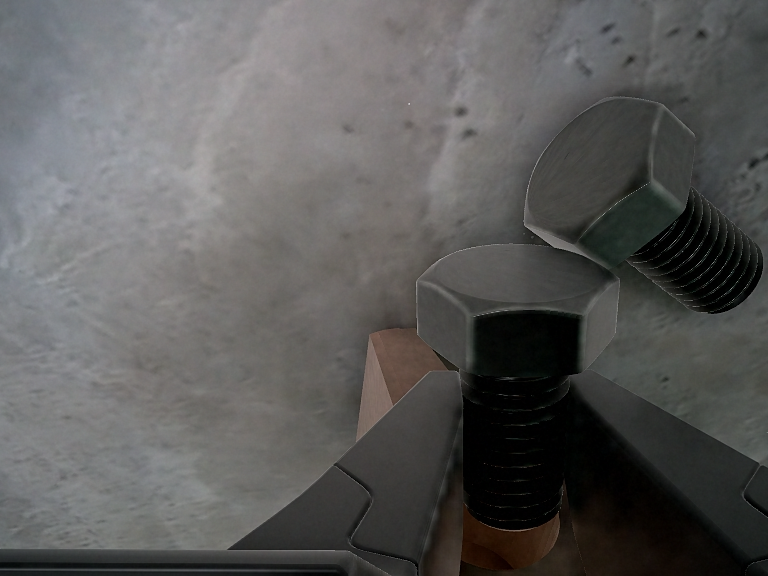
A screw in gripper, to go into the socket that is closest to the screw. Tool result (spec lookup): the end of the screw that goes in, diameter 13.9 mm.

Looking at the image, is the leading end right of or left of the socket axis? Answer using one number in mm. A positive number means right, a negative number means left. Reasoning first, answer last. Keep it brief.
Leading end at [511, 503], socket at [489, 508]
Gap along the axis ≈ 1.9 mm
Pushed straight in, it lands at [508, 512]
Its miss has a component of 20.1 px right
Scale that way ≈ 7.45 px/mm
Offset = 20.1 / 7.45 = 2.7 mm
=> 2.7
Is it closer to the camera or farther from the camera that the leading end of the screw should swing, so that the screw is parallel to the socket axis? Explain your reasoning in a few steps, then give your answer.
If it were straight, the screw would be seen about 42° from end-on
It's seen about 53° from end-on
Its back end leans 53 - 42 = 11° farther from the camera, so its leading end points closer to the camera
=> farther
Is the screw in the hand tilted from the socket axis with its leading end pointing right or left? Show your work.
Leading end at [511, 503]
30 mm back along its center line: [519, 300]
If it were straight, that would be at [564, 333]
The difference has a component of 54.0 px left
At about 8.62 px/mm, that's 54.0 / 8.62 = 6.3 mm
Its back end leans asin(6.3 / 30) = 12° that way, so its leading end points right
=> right
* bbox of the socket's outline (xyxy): [419, 454, 559, 570]
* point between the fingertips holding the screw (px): [497, 407]
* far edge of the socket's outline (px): [504, 459]
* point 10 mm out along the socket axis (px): [503, 459]
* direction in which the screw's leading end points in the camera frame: [0.03, 0.93, 0.37]
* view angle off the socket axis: 41 degrees
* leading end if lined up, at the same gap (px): [491, 499]
